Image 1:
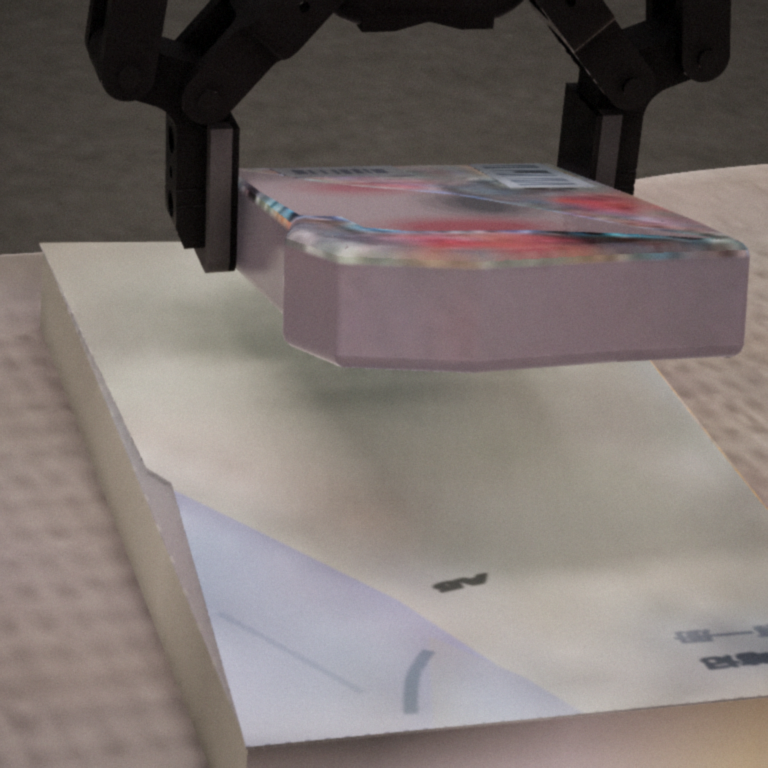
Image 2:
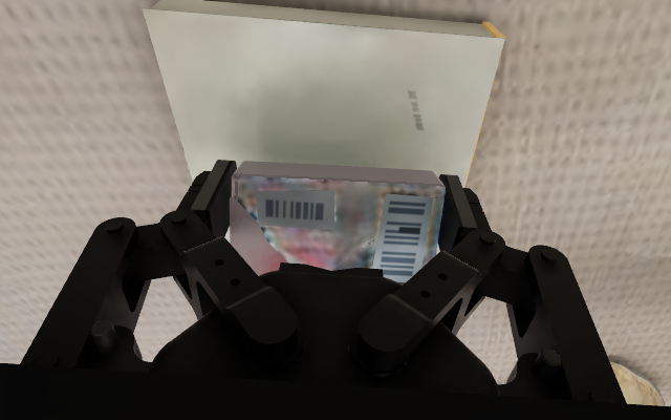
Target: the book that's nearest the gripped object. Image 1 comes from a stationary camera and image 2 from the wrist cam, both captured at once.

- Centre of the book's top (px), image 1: (421, 434)
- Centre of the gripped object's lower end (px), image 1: (454, 311)
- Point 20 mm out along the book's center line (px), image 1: (432, 359)
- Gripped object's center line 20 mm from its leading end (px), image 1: (456, 221)
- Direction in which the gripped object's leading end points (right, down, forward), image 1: [-0.02, 0.97, 0.23]
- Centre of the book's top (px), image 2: (326, 220)
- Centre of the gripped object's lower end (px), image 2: (324, 284)
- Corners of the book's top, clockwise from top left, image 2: (143, 10), (511, 19), (425, 335), (224, 332)
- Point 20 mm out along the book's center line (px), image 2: (325, 246)
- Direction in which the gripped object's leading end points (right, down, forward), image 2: [-0.01, -0.38, 0.92]
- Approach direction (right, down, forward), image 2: [0.00, -0.63, 0.78]
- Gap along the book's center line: 37.3 mm
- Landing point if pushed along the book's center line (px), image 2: (326, 233)
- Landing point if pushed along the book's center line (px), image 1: (433, 455)

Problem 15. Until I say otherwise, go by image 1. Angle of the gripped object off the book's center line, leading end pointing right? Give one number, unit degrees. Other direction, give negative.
6

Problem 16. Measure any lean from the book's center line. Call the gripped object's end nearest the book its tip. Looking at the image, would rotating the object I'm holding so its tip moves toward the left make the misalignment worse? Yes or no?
No

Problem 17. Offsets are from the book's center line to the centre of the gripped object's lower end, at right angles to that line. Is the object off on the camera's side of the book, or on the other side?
the camera's side

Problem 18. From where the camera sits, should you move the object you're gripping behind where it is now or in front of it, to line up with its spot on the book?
Behind

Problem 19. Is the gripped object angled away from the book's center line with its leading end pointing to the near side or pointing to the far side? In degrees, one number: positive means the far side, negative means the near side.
-16

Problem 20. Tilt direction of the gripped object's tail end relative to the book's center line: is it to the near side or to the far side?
Far side

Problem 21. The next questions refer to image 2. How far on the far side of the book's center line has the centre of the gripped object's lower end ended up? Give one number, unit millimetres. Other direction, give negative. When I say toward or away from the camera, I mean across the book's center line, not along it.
9.1

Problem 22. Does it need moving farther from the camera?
No.
